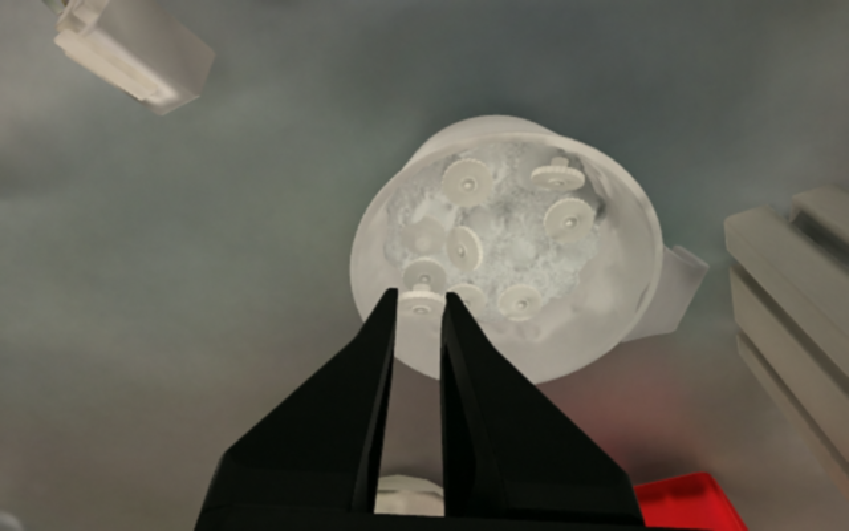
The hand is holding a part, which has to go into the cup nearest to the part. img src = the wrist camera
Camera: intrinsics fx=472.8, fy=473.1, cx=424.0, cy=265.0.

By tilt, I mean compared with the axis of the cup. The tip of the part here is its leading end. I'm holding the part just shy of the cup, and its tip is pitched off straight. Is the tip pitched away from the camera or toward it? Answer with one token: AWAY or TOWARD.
TOWARD
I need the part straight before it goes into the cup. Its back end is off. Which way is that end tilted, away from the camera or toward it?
Away from the camera.
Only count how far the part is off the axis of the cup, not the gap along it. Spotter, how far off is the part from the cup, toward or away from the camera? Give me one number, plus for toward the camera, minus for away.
+3 mm
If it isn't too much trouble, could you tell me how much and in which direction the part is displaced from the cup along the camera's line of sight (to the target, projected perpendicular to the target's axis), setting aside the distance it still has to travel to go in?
3 mm toward the camera
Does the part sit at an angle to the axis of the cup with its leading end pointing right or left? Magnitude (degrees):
Right, 3 degrees
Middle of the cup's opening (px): (502, 284)
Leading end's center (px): (421, 287)
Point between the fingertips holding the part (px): (420, 305)
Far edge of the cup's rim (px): (503, 384)
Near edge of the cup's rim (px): (502, 142)
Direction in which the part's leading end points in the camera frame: [0.04, -0.86, 0.50]
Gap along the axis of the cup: 4 mm
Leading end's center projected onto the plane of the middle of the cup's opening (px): (422, 279)
